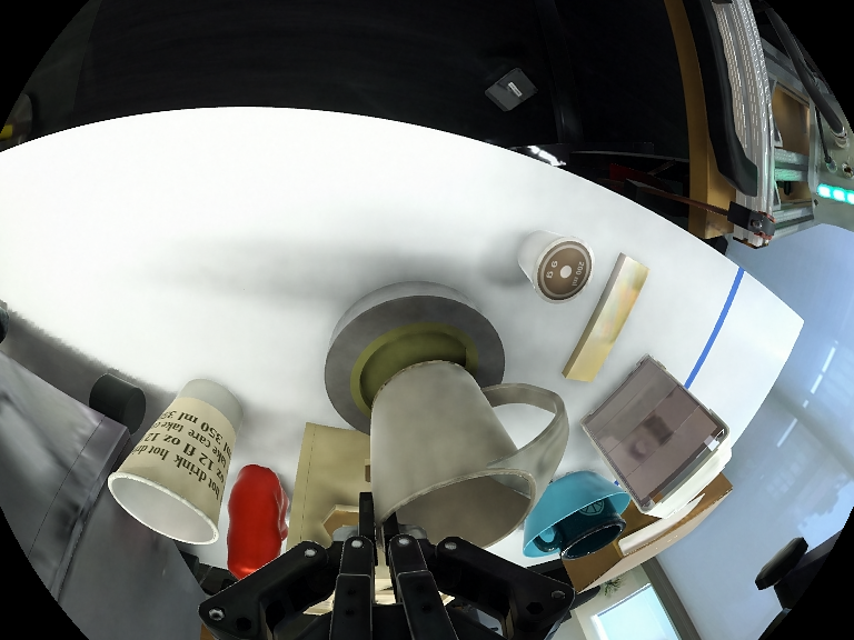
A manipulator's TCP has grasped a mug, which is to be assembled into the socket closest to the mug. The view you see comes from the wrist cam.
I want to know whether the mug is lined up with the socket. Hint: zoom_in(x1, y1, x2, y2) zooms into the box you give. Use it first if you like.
zoom_in(210, 240, 580, 610)
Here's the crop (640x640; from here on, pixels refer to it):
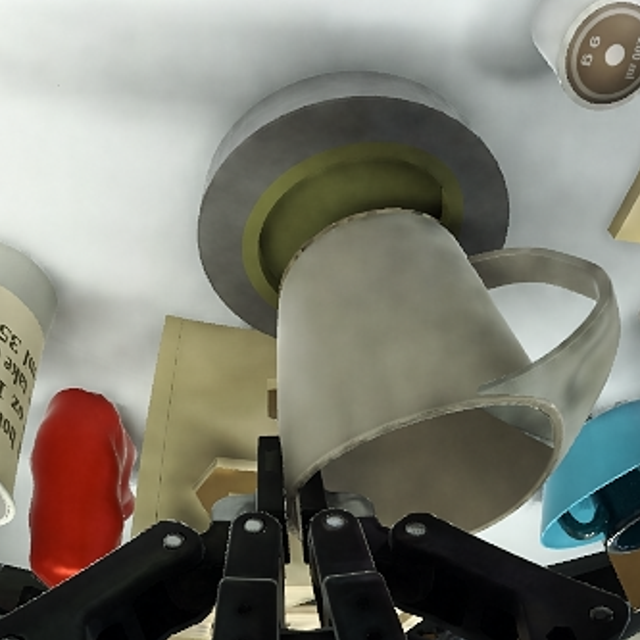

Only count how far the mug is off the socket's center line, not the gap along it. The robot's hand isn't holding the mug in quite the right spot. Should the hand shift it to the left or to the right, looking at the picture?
It should shift it to the left.

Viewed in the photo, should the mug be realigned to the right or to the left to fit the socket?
Left

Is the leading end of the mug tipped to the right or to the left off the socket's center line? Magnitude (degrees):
1° left

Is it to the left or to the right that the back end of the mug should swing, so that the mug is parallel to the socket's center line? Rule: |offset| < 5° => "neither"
neither

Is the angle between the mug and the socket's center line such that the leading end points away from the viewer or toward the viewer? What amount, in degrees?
4° away

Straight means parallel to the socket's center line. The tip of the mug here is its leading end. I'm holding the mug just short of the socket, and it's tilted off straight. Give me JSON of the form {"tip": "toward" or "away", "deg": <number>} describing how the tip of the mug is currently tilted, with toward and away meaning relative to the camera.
{"tip": "away", "deg": 4}

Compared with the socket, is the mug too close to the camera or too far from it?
Too far

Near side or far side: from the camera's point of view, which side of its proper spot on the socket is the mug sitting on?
Far side

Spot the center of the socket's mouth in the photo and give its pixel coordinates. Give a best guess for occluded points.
[358, 245]

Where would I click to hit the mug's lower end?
[373, 289]

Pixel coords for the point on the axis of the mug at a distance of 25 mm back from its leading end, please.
[384, 328]

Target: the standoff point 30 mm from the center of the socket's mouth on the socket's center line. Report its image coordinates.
[369, 293]

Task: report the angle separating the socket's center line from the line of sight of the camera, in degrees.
39

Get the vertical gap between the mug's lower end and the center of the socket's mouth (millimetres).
9.0

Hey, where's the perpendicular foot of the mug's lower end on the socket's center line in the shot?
[361, 258]

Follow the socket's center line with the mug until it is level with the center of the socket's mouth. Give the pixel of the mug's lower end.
[370, 275]

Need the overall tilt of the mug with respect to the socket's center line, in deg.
4
